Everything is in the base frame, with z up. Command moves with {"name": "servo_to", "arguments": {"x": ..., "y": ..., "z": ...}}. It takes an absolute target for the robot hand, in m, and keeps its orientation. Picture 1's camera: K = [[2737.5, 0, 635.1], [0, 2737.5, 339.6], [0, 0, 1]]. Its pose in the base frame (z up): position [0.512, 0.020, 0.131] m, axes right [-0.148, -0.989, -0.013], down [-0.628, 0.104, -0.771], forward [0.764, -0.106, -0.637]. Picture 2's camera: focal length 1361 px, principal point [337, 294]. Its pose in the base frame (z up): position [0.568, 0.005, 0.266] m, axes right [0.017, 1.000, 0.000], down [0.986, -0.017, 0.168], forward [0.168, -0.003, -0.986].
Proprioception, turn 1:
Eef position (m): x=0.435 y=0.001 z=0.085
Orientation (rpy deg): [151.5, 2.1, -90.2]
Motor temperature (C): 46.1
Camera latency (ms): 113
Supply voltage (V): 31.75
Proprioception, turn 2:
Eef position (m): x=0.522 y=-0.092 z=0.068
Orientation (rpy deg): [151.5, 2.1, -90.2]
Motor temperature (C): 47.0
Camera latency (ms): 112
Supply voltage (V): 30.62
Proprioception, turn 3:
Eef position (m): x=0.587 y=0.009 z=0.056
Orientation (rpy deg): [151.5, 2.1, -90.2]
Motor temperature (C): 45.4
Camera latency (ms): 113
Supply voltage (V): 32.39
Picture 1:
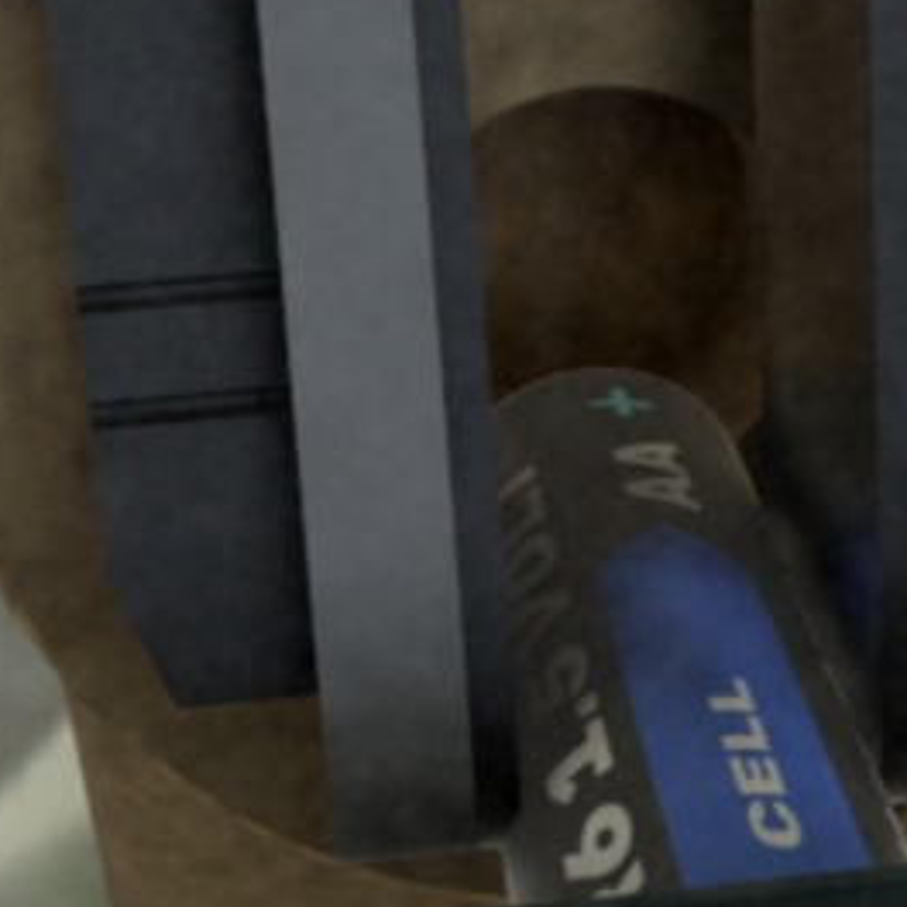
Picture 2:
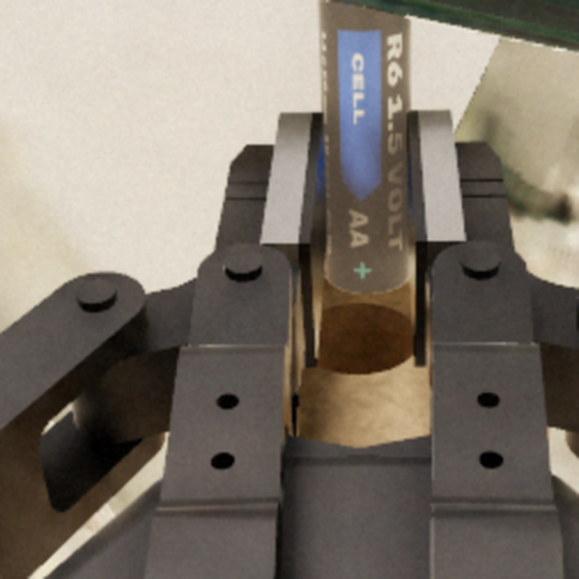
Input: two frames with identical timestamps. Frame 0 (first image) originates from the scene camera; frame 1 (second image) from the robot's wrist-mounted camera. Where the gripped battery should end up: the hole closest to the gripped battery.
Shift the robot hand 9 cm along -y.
{"name": "servo_to", "arguments": {"x": 0.587, "y": -0.081, "z": 0.056}}
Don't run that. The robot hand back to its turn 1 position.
{"name": "servo_to", "arguments": {"x": 0.435, "y": 0.001, "z": 0.085}}
